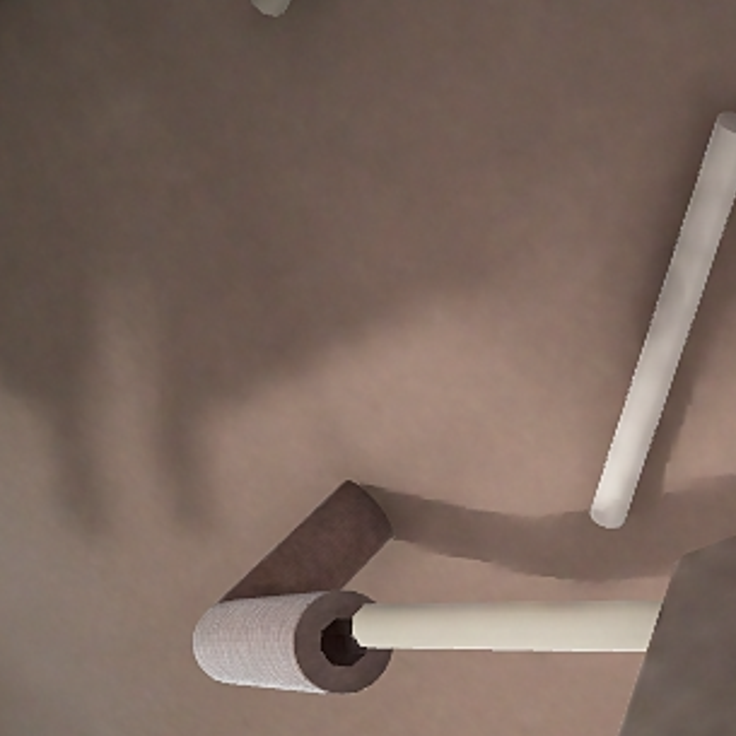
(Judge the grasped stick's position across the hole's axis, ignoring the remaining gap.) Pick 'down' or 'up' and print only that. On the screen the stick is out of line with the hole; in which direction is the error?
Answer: up
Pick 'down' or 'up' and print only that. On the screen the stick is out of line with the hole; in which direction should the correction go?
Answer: down
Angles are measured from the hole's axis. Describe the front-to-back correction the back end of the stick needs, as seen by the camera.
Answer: Leaning toward the camera
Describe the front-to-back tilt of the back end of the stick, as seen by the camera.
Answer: Leaning away from the camera
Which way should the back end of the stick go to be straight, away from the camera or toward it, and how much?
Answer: Toward the camera, 19 degrees.
